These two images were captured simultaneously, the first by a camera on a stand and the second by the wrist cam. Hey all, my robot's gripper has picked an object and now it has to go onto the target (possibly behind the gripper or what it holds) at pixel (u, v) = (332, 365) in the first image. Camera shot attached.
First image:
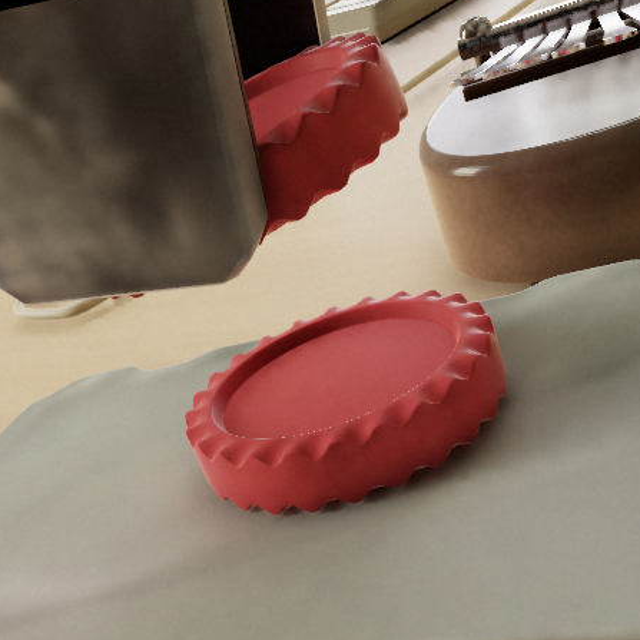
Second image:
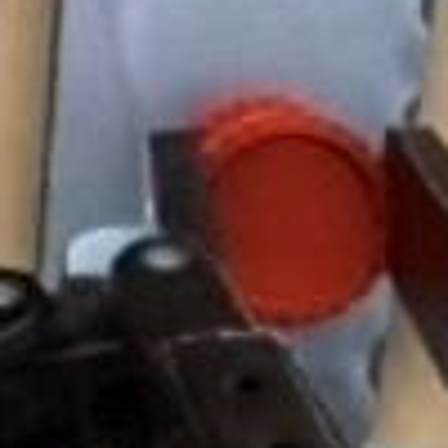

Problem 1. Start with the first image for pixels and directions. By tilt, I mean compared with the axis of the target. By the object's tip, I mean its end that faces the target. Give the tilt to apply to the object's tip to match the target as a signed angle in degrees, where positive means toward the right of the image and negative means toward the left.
-9°
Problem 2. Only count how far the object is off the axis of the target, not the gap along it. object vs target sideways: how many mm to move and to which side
1.7 mm, right
